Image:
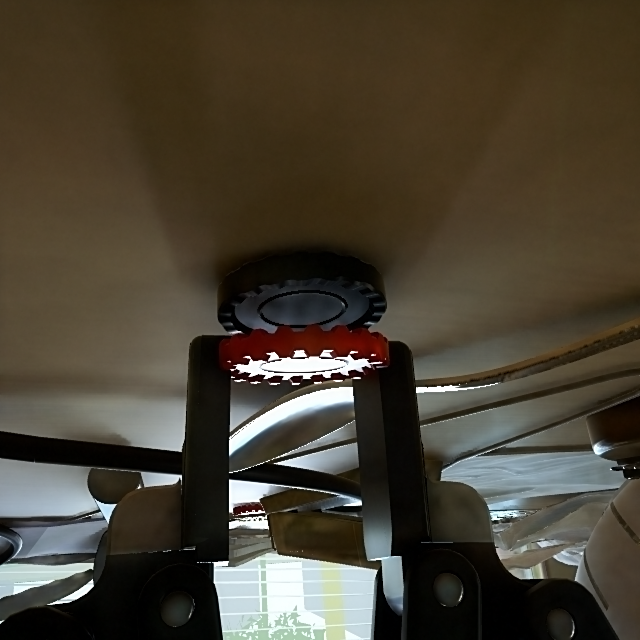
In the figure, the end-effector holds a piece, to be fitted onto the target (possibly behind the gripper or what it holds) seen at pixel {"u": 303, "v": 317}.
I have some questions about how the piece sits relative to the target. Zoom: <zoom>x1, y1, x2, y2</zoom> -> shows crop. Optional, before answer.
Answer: <zoom>170, 150, 460, 440</zoom>
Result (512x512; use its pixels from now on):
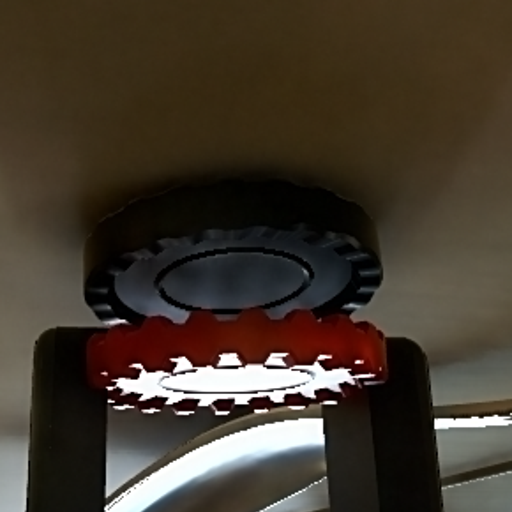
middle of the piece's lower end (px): [234, 342]
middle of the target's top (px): [235, 295]
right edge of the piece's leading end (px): [383, 336]
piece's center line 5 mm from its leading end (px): [236, 389]
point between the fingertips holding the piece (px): [225, 356]
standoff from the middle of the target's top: 4.7 mm
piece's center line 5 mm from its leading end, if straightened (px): [237, 387]
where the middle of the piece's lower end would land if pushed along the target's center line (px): [231, 302]

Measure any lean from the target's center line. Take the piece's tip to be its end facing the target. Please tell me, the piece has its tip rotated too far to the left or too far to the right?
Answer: Too far to the right.

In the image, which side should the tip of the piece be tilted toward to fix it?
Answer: Left

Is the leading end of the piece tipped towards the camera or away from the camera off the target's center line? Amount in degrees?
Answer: 9 deg towards

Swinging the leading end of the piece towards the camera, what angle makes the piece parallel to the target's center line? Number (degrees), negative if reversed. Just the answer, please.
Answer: -9

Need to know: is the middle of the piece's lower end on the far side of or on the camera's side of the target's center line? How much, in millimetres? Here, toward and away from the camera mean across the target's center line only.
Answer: 1.7 mm to the far side

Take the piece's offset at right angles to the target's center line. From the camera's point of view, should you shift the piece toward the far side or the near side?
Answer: The near side
